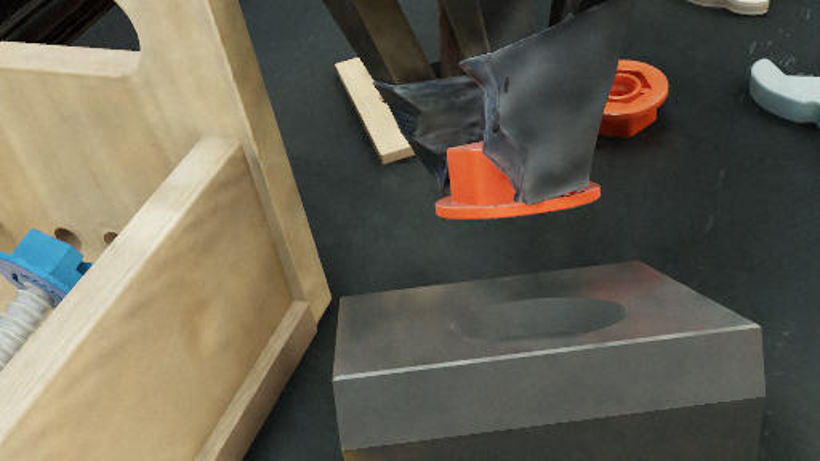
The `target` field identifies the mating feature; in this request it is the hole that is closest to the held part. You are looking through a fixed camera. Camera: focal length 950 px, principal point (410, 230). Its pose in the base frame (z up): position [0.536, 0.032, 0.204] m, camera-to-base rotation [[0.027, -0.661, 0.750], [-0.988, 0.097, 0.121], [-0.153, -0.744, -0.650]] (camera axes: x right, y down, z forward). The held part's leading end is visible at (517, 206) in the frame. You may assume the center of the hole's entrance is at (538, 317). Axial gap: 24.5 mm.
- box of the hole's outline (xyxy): [451, 297, 627, 341]
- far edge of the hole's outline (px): (536, 298)
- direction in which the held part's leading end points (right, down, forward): [0.13, 0.98, 0.14]
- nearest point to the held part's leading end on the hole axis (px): (527, 204)
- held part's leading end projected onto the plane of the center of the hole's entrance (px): (528, 319)

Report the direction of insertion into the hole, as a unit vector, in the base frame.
[-0.55, 0.00, -0.84]

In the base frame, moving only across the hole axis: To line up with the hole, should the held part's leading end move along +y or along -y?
-y

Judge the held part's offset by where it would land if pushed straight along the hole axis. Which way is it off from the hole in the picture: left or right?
Left

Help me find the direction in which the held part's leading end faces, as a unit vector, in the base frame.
[-0.54, -0.01, -0.84]

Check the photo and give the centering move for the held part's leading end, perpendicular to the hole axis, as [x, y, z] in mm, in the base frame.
[1.1, -2.0, -0.7]

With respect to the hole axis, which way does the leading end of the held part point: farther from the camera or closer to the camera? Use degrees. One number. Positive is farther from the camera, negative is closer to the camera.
1

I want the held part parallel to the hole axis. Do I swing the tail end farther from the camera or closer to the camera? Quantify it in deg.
1° farther

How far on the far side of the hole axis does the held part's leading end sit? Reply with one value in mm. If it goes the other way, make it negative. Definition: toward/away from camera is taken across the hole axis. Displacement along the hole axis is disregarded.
-1.4
